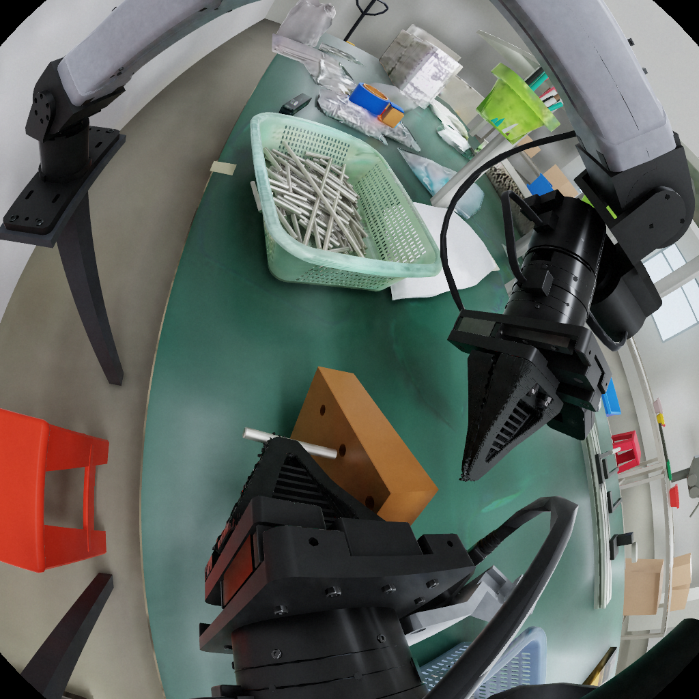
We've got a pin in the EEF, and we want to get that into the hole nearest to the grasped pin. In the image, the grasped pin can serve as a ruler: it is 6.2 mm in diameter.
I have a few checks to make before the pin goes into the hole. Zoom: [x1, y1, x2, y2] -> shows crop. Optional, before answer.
[290, 390, 390, 490]
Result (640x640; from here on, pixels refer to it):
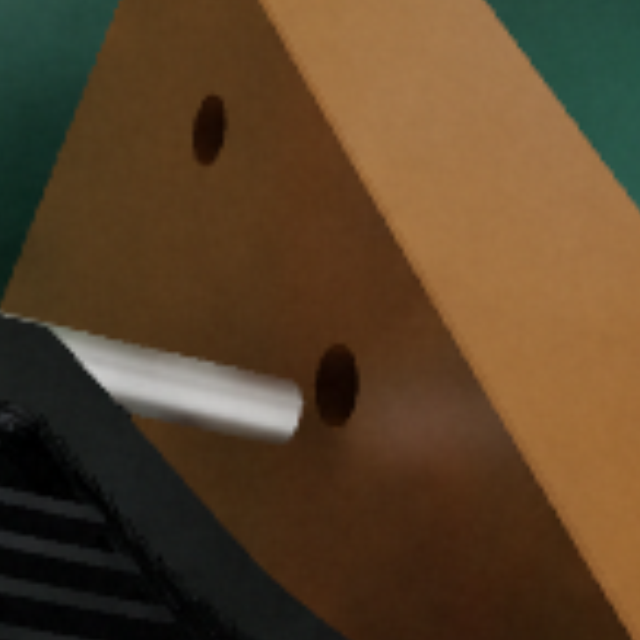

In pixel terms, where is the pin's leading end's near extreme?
[305, 414]

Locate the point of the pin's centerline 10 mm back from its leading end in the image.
[191, 392]

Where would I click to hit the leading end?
[289, 413]

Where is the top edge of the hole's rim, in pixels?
[338, 342]

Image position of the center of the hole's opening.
[336, 386]

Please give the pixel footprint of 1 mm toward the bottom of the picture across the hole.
10.8

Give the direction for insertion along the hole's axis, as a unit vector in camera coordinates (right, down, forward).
[0.86, 0.21, 0.47]

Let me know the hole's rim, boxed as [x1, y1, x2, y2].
[315, 343, 358, 428]

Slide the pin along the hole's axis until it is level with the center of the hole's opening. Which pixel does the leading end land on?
[324, 415]

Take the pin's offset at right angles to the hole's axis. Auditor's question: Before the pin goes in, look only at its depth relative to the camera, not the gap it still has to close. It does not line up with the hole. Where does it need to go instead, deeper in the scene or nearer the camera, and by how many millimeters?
Nearer the camera, 1.9 mm

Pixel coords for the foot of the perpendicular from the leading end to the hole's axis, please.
[300, 383]

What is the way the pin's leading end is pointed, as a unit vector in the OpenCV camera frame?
[0.84, 0.33, 0.43]

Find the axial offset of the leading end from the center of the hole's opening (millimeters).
3.7

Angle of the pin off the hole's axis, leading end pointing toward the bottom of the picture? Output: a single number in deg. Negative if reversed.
7.6

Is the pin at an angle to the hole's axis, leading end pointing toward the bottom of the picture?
yes
